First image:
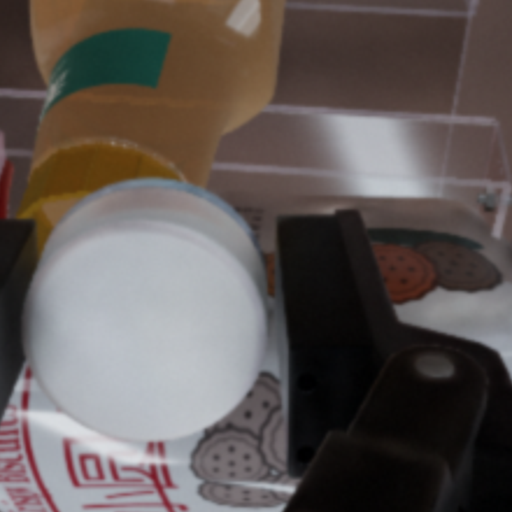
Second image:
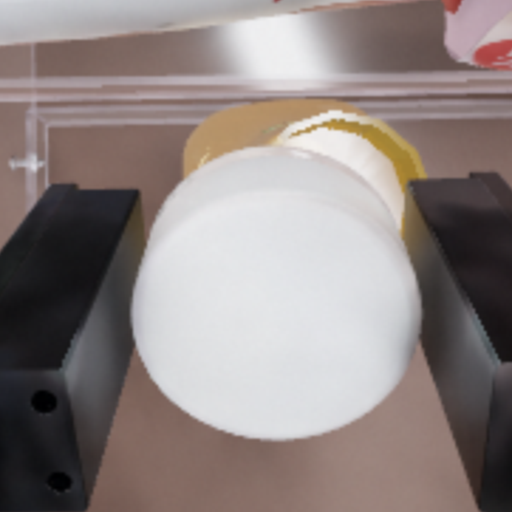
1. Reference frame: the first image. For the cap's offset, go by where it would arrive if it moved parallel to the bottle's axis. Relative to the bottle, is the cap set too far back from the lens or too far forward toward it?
Too far forward toward the lens, 12.1 mm.

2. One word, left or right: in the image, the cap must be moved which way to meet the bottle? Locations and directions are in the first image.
left

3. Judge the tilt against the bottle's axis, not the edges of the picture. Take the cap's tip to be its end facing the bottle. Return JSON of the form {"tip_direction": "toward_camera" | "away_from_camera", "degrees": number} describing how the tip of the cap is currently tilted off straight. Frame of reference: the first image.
{"tip_direction": "away_from_camera", "degrees": 25}

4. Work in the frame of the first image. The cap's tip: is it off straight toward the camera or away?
Away, by 25°.
